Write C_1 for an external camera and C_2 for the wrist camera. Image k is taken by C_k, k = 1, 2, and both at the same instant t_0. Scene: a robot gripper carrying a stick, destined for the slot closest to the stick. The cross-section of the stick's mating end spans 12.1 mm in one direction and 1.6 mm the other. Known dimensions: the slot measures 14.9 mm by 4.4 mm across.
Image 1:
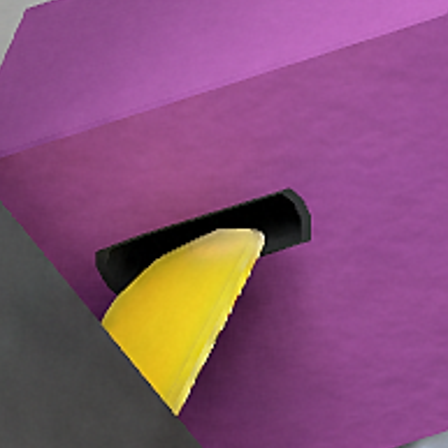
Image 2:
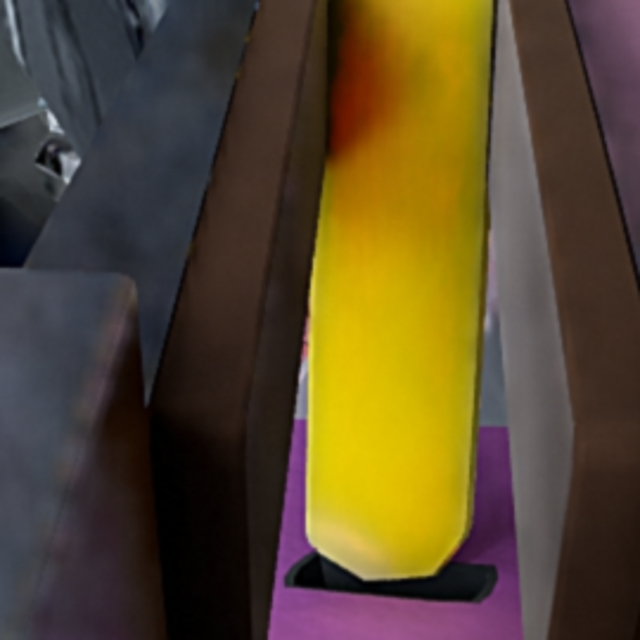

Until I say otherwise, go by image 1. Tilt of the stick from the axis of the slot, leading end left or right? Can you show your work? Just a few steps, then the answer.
Leading end at x=210, y=237
10 mm back along its center line: x=168, y=312
If it were straight, that would be at x=195, y=305
The difference has a component of 24.4 px left
At about 14.48 px/mm, that's 24.4 / 14.48 = 1.7 mm
Its tail end leans asin(1.7 / 10) = 10° that way, so its leading end points right
Final answer: right
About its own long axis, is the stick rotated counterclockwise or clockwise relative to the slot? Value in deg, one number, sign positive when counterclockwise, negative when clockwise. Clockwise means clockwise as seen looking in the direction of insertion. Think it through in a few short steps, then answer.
Across its leading end, its midline runs from x=205, y=231 to x=215, y=244
Matched to the slot, that would run from x=207, y=230 to x=214, y=245
So it's rolled about 8° counterclockwise
Final answer: 8
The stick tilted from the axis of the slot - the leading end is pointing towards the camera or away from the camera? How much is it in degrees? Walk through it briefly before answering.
Leading end at x=210, y=237
10 mm back along its center line: x=168, y=312
If it were straight, that would be at x=195, y=305
The difference has a component of 13.5 px away from the camera
At about 12.02 px/mm, that's 13.5 / 12.02 = 1.1 mm
Its tail end leans asin(1.1 / 10) = 6° that way, so its leading end points towards the camera
Final answer: towards, 6°
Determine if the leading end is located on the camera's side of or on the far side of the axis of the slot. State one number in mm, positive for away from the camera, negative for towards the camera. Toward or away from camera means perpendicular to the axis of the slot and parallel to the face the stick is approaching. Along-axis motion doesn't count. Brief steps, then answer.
Image 1: leading end at x=210, y=237, slot at x=205, y=244
Image 2: leading end at x=381, y=580, slot at x=389, y=577
Let g be the gap along the axis, d the offset away from image 1's camera, and s the offset to the right in image 1
s ≈ 0.3 mm
In image 1 it looks -0.5 mm out along the axis: 0.5 g + 0.87 d = -0.5
In image 2 it looks -0.1 mm out along the axis: 0.82 g + 0.28 d + 0.5 s = -0.1
Solving: g = -0.1 mm, d = -0.5 mm
Final answer: -0.5
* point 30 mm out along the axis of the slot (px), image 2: x=313, y=200
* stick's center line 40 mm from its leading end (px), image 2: x=396, y=61
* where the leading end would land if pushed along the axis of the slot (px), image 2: x=381, y=579
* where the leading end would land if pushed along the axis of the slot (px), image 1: x=210, y=238
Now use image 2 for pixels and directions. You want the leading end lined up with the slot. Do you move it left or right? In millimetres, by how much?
right, 0.6 mm
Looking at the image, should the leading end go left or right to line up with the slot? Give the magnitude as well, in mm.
right, 0.6 mm
